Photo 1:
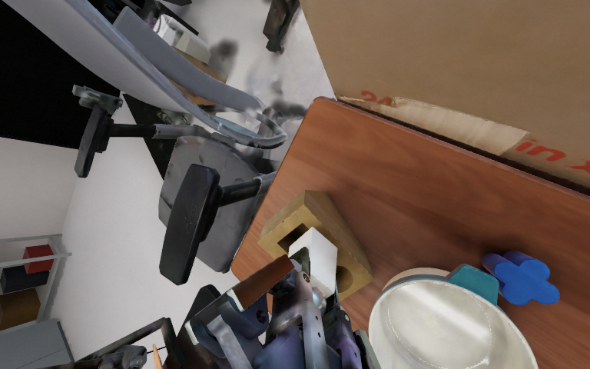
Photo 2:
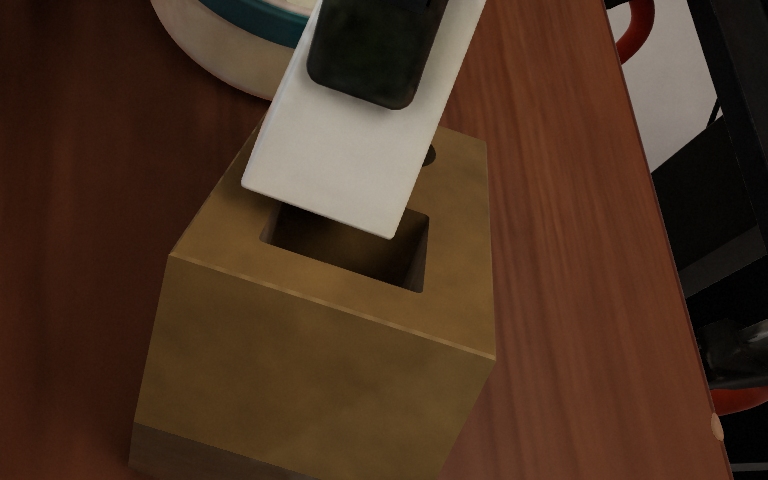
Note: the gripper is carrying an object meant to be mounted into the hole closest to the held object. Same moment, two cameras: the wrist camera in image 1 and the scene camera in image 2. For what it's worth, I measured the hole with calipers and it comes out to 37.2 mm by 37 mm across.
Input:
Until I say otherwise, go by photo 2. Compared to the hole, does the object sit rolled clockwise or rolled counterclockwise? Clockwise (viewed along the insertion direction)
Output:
counterclockwise
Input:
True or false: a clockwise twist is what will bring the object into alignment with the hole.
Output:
True
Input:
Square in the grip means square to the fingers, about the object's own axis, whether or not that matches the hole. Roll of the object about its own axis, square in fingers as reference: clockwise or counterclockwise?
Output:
counterclockwise
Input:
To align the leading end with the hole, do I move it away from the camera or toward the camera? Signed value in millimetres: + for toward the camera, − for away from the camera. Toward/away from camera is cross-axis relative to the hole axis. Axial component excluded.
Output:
7.6
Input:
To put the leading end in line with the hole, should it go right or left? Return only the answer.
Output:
right
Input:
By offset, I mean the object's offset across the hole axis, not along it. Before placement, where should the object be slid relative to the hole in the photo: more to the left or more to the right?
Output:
It should be slid more to the right.
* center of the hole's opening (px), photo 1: [301, 244]
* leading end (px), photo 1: [313, 247]
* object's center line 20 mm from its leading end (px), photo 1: [312, 260]
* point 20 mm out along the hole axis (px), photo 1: [300, 256]
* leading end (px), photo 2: [323, 179]
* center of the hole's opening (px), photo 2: [351, 226]
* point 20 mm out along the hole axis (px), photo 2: [377, 152]
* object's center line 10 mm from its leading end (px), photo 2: [337, 143]
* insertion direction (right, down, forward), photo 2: [-0.31, 0.82, 0.49]
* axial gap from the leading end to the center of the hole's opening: 5.6 mm
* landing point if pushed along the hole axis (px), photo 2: [316, 199]
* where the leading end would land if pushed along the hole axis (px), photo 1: [313, 244]
